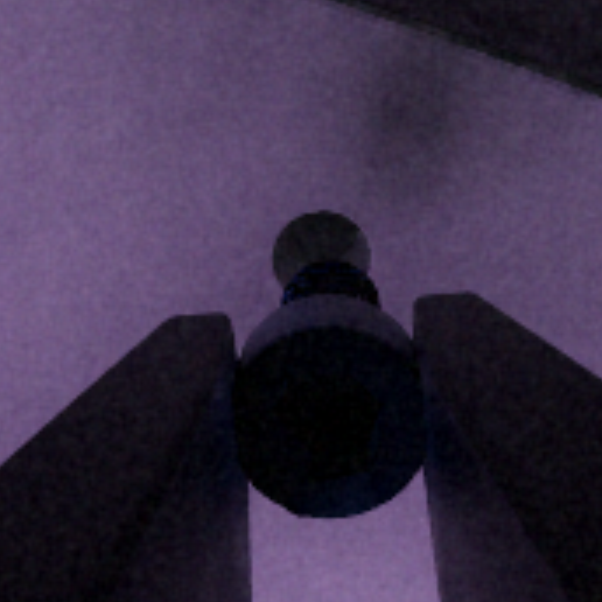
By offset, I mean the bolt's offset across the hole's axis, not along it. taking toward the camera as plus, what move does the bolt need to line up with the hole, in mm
+0.6 mm
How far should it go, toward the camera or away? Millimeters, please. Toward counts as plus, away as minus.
+0.6 mm
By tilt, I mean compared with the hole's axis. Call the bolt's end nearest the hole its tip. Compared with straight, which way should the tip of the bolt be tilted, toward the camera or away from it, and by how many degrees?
Toward the camera, 3°
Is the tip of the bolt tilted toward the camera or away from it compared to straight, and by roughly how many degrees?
Away from the camera, 3°
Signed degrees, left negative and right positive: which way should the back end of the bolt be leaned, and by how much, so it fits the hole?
+3°
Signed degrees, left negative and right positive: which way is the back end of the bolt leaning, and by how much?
-3°
